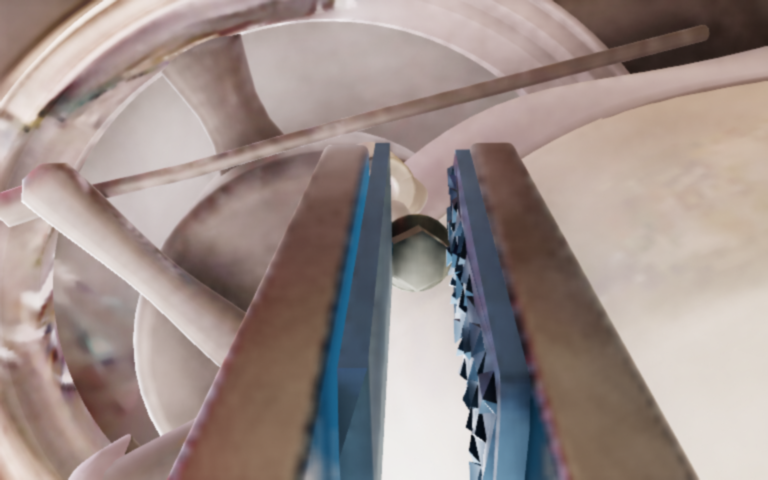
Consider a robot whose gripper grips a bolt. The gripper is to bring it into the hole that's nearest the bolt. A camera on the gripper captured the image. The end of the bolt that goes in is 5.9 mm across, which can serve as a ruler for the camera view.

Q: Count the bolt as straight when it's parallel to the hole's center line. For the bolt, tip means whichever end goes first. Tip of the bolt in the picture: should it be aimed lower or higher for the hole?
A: higher
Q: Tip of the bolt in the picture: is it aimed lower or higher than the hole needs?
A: lower
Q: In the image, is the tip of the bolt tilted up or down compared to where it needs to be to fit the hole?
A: down
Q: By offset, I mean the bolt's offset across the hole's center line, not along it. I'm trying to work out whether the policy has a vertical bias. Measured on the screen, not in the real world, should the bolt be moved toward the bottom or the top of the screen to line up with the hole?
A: Top
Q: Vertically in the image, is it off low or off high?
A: Low
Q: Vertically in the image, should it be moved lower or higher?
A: Higher
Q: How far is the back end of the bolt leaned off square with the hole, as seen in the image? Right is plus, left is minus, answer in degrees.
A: -2°
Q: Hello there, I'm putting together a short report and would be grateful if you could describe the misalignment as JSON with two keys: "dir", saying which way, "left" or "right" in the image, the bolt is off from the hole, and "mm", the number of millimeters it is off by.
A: {"dir": "right", "mm": 1}
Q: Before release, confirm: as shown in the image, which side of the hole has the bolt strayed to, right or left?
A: Right
